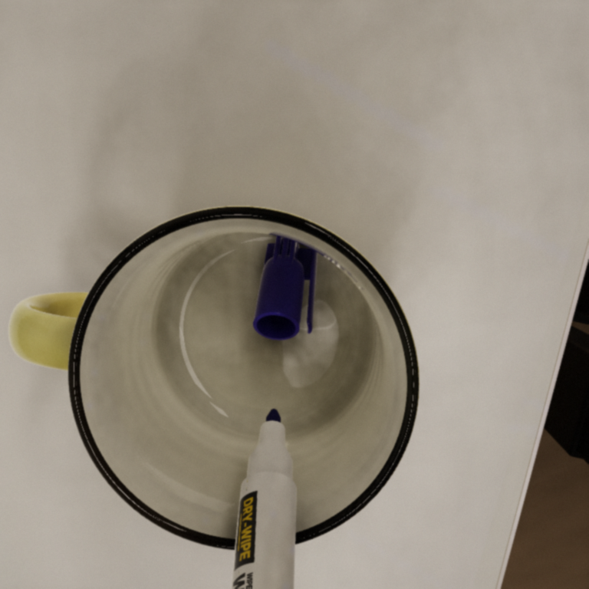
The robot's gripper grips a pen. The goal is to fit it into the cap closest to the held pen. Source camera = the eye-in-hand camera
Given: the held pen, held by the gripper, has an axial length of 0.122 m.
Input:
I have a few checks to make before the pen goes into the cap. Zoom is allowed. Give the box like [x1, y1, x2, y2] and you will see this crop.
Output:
[130, 260, 370, 500]
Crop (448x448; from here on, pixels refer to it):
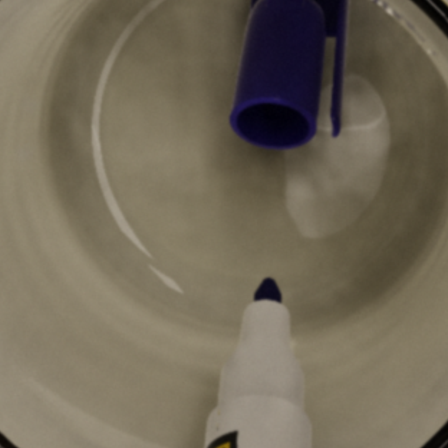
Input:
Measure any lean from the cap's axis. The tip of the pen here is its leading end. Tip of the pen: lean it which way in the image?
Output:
Right
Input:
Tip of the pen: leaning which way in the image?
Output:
Left
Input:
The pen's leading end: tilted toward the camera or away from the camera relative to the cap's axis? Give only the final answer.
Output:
Away
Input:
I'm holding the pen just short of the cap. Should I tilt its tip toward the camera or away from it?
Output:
Toward the camera.
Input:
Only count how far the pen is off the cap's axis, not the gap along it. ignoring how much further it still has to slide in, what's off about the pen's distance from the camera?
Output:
it's too close
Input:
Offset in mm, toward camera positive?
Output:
3.4 mm
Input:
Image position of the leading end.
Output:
(269, 279)
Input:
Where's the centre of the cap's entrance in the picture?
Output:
(272, 125)
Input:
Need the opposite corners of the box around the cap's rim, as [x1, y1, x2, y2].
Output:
[236, 103, 309, 146]
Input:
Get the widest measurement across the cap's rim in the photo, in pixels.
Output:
73 px
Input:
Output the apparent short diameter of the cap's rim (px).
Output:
43 px
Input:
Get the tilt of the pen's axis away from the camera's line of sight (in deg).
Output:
48°
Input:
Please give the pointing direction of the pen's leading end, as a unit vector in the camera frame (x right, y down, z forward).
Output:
[0.02, -0.61, 0.79]
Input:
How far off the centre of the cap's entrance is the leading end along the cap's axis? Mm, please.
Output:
32.9 mm
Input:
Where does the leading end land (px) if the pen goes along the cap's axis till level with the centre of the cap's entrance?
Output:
(290, 116)
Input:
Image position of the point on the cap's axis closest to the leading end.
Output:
(249, 287)
